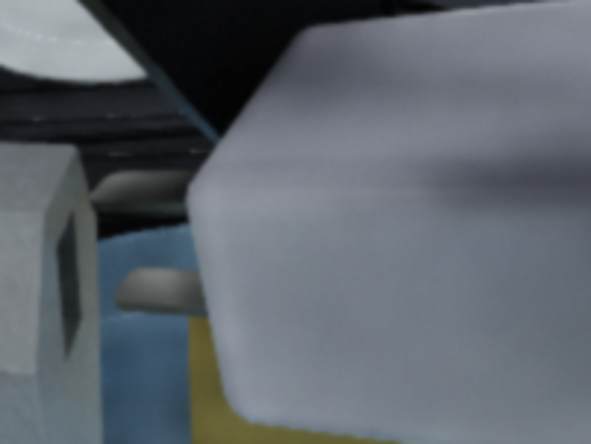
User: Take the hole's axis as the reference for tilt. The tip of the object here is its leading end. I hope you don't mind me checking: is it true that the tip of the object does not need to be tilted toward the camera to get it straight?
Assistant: No

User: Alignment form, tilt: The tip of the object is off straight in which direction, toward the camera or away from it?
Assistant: The tip is off straight by 15.8° away from the camera.

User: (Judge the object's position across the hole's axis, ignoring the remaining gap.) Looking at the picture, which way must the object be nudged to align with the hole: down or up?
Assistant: Down

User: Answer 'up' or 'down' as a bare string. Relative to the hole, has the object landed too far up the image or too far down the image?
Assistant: up

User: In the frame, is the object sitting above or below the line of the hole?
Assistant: Above

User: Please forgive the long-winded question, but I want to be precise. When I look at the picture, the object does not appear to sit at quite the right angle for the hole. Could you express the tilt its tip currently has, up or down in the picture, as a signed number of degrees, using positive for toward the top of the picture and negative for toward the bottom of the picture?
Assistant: -1.5°
